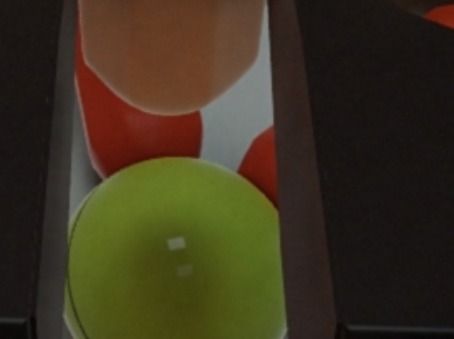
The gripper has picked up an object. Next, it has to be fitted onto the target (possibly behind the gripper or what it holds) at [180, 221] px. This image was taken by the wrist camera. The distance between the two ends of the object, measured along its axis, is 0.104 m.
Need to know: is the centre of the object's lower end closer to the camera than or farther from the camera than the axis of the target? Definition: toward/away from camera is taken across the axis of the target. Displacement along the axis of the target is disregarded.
closer
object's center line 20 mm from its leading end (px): (167, 98)
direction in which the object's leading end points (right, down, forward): [0.08, 0.53, 0.84]
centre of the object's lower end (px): (165, 186)
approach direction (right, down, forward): [0.07, 0.53, 0.85]
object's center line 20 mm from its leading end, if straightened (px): (170, 98)

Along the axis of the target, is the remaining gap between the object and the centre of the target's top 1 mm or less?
no
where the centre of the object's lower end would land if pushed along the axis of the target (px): (162, 245)
